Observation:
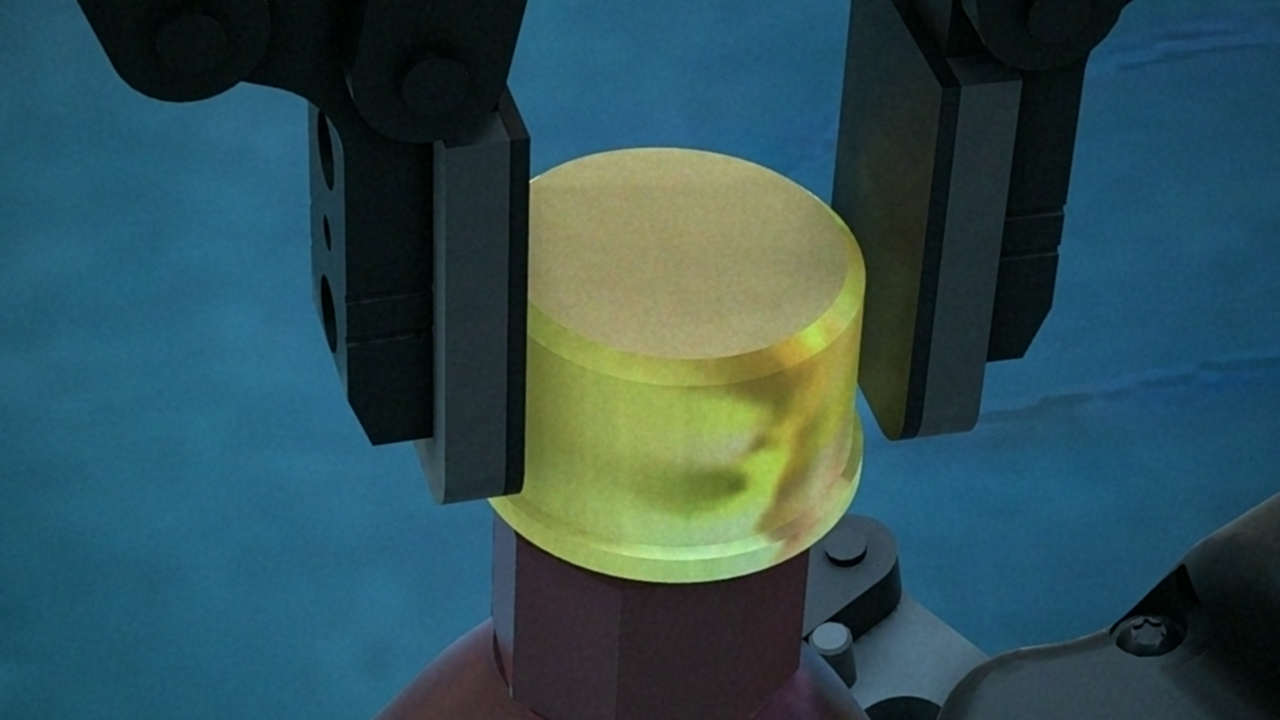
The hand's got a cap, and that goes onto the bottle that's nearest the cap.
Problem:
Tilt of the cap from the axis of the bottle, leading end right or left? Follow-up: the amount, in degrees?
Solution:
1° left

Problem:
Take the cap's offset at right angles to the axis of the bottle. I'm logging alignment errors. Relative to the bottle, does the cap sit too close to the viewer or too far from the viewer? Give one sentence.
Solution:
It sits too close to the viewer.

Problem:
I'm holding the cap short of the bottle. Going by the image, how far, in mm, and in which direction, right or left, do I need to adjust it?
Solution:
1 mm, left

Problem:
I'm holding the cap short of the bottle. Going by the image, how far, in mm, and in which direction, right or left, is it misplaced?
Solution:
1 mm, right

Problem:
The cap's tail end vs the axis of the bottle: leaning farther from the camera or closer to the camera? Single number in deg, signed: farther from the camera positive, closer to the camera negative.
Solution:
0

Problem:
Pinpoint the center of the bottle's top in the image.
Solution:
(654, 483)

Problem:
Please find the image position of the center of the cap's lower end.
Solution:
(666, 456)

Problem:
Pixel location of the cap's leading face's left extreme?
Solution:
(471, 444)

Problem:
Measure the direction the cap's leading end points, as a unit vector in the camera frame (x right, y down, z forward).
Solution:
[-0.05, 0.76, 0.64]

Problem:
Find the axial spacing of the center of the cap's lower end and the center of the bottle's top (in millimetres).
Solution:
4

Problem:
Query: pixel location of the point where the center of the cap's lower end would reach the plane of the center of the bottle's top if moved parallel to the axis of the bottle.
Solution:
(664, 494)

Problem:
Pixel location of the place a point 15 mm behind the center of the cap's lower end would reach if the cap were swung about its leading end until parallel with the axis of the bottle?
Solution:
(673, 320)

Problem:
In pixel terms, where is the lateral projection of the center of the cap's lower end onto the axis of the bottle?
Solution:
(656, 445)
